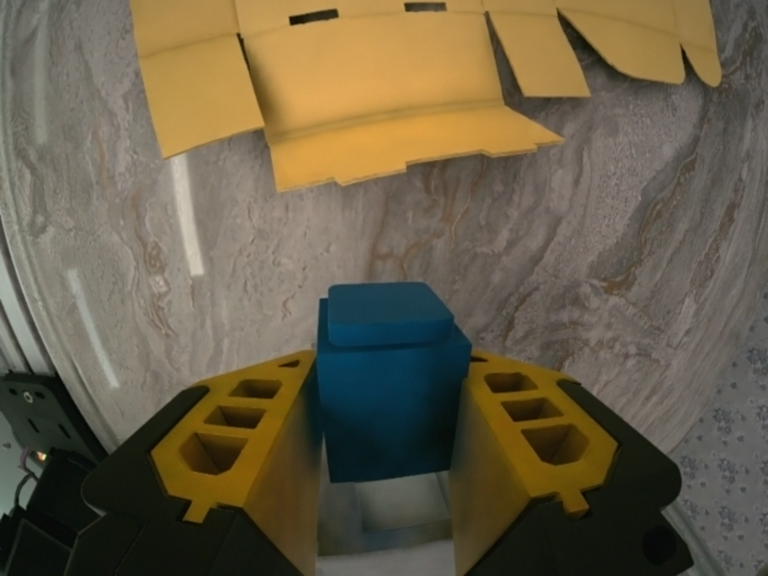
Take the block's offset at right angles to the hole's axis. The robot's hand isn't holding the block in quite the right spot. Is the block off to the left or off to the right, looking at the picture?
It's off to the left.
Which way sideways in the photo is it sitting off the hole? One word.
left
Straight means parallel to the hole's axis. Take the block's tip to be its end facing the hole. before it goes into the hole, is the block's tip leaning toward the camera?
yes
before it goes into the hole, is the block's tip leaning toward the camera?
yes
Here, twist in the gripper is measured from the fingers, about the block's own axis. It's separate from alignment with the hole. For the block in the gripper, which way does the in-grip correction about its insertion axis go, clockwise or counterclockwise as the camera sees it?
clockwise
